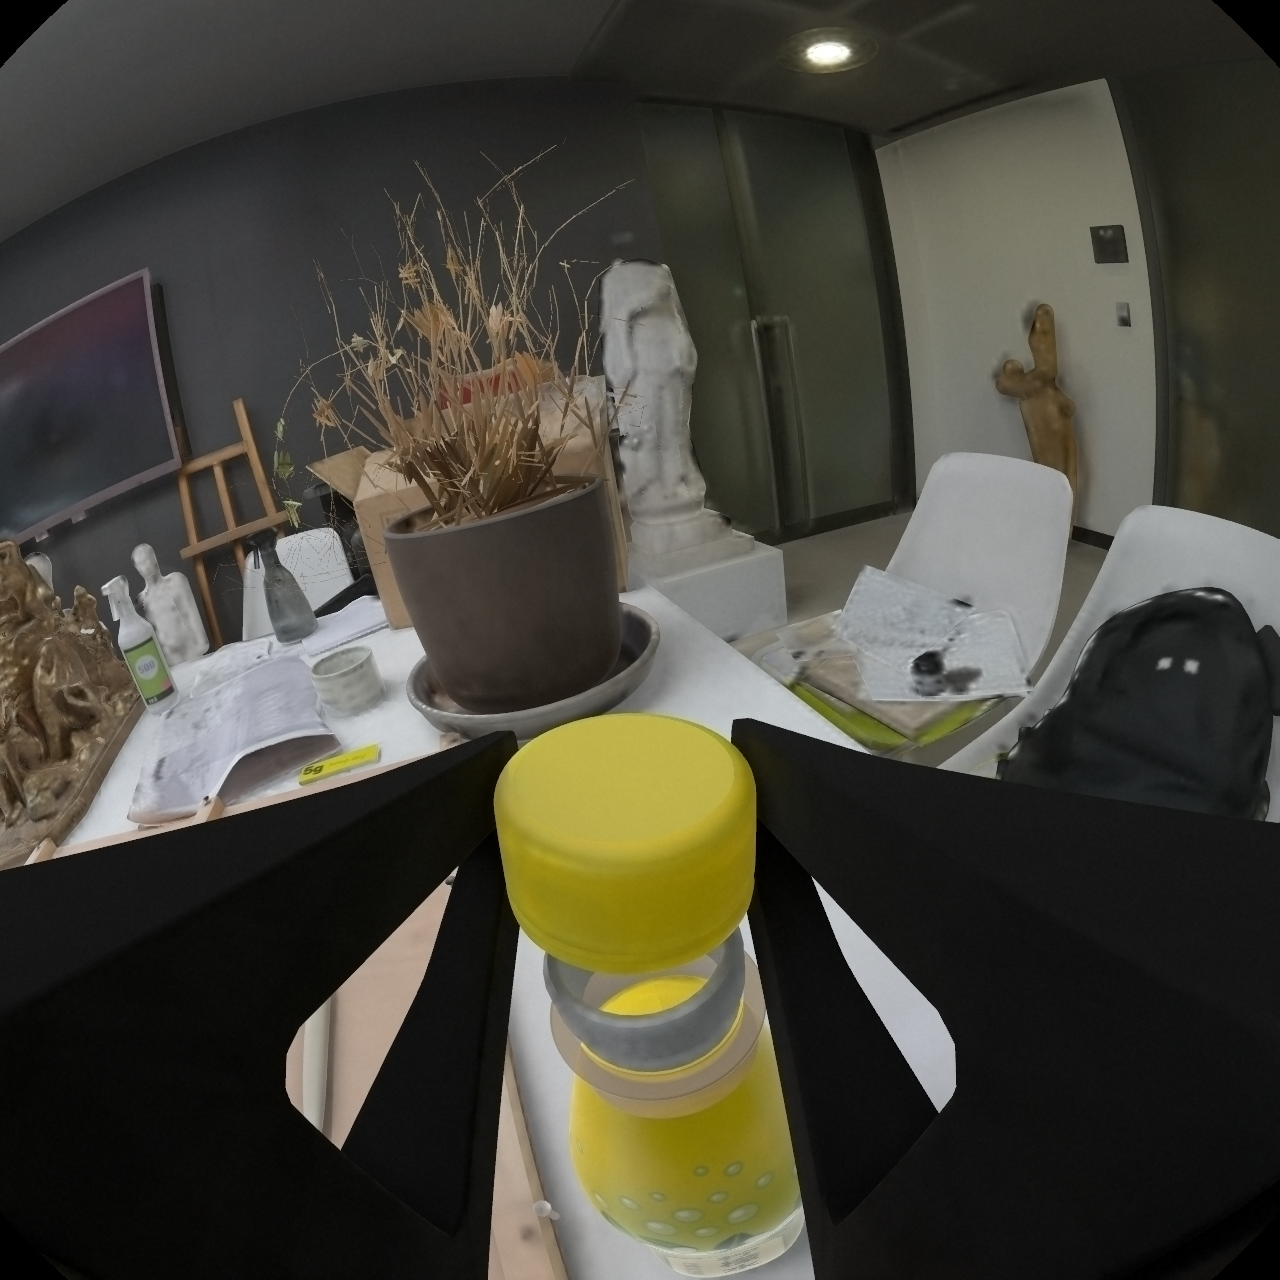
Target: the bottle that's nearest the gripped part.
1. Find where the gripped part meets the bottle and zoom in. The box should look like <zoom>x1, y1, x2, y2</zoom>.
<zoom>430, 610, 860, 1040</zoom>
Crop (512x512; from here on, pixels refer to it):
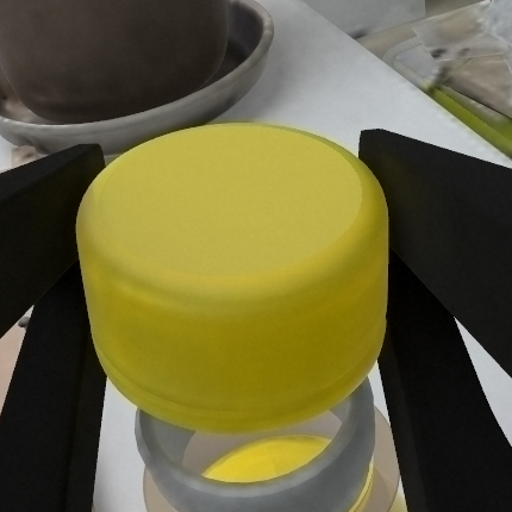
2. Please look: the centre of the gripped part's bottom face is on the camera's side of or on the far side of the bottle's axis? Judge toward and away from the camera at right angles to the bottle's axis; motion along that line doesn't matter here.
far side
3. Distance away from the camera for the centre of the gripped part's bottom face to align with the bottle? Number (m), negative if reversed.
-0.0049
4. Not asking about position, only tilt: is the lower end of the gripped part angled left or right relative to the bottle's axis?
left
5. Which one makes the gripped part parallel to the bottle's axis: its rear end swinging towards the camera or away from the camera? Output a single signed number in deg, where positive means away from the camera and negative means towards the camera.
-1
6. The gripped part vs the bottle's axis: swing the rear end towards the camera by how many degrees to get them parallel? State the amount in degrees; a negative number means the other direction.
1
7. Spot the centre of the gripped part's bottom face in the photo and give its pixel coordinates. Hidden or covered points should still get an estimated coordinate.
(239, 324)
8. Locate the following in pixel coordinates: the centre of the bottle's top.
(249, 399)
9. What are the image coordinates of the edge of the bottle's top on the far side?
(228, 320)
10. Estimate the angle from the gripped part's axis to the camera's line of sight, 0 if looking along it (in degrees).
45
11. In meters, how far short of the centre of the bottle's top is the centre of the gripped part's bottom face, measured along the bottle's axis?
0.0073 m
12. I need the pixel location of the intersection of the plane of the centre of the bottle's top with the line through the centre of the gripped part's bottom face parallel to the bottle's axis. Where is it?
(250, 365)
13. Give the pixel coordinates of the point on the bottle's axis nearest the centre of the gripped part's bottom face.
(238, 359)
